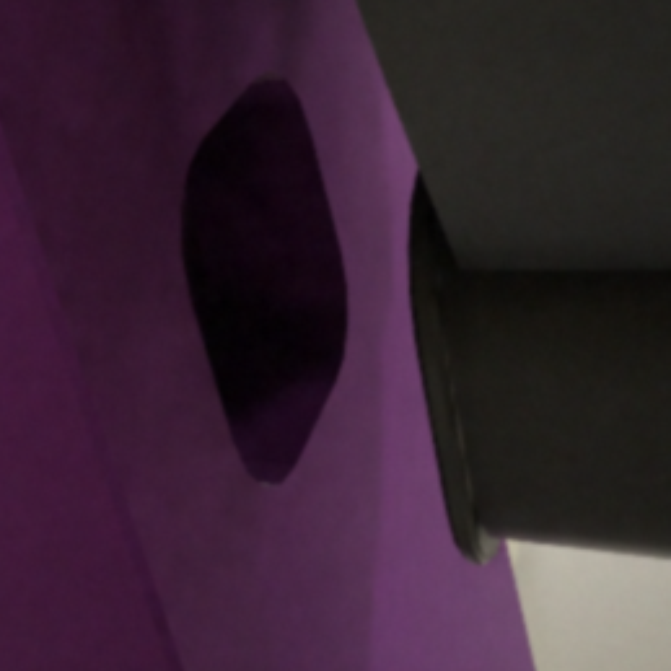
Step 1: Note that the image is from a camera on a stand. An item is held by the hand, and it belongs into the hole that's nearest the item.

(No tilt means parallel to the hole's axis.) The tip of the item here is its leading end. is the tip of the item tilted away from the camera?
no
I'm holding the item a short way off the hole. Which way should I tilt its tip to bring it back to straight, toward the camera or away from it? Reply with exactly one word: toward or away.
away
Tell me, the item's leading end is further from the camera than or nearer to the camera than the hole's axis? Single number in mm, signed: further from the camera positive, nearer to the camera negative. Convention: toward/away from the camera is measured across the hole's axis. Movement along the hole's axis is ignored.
-2.6
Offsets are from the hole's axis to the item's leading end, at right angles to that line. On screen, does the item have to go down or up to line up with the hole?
Up
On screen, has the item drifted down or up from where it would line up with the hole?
Down
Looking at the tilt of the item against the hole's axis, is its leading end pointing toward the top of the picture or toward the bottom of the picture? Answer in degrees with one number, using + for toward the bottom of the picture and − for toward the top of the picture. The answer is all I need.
0
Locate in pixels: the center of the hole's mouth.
[275, 271]
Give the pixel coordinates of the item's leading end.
[443, 314]
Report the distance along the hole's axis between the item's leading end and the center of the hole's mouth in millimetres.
12.2 mm
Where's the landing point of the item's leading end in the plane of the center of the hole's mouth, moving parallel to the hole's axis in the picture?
[263, 312]
